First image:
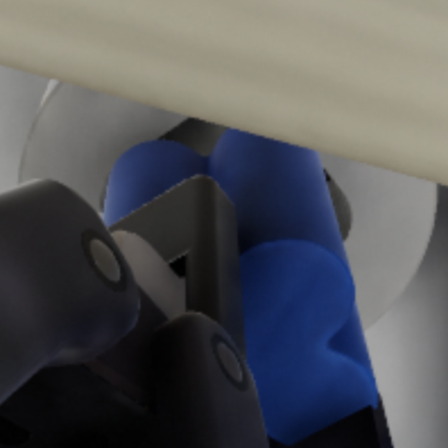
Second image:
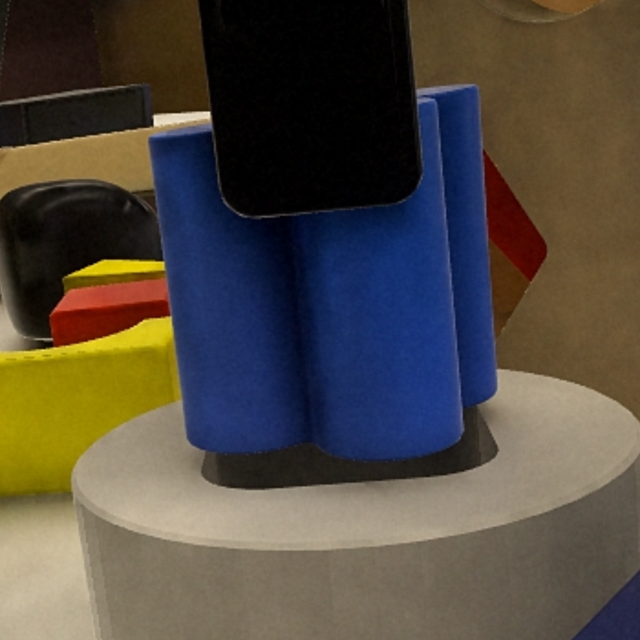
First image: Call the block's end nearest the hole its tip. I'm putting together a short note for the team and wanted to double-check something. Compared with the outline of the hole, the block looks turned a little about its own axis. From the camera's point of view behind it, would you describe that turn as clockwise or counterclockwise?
Clockwise
